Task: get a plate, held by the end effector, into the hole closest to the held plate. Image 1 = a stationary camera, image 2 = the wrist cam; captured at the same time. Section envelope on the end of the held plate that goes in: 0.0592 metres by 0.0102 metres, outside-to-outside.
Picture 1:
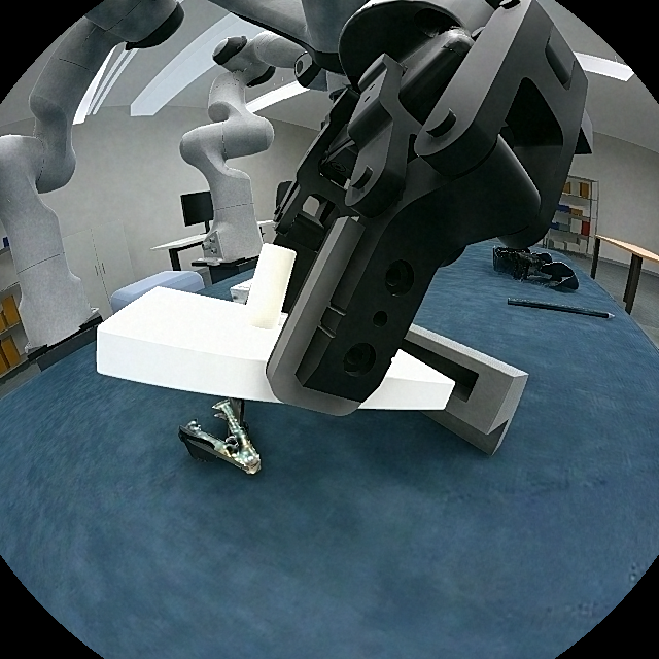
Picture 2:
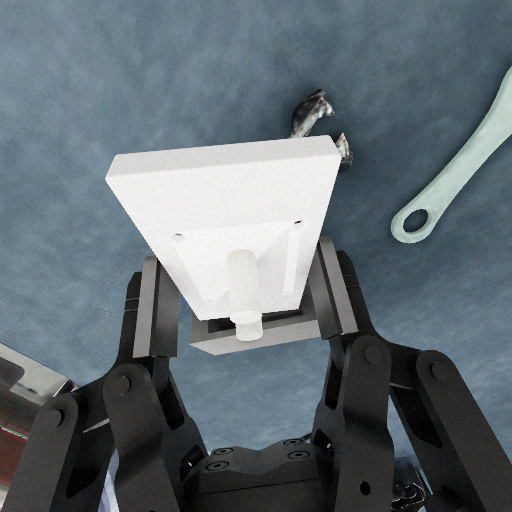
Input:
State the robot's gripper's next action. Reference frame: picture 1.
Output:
Tilt the plate's tail end 5° toward the bottom of the picture and 14° toward the viewer, pivoting on its leading end. Move the plate 2.7 mm toward the top of the picture and 0.7 mm toward the viewer. Then slide it straight in.

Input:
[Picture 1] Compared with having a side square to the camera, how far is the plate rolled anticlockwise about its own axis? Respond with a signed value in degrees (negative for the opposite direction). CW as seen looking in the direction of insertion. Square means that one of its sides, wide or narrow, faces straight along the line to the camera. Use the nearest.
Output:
-17
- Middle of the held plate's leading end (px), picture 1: (401, 363)
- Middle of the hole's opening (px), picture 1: (412, 357)
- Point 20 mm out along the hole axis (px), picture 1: (384, 355)
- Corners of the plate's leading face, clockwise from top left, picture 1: (369, 331), (457, 382), (445, 409), (363, 350)
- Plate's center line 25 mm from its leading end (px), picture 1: (349, 355)
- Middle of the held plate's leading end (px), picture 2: (248, 306)
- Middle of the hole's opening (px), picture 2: (253, 315)
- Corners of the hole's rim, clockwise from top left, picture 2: (208, 315), (299, 296), (303, 314), (208, 333)
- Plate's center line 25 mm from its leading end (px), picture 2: (245, 287)
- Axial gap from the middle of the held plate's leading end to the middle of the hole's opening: 7.5 mm
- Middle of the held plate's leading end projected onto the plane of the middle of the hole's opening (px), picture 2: (252, 311)
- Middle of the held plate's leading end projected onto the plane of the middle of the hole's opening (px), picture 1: (411, 363)
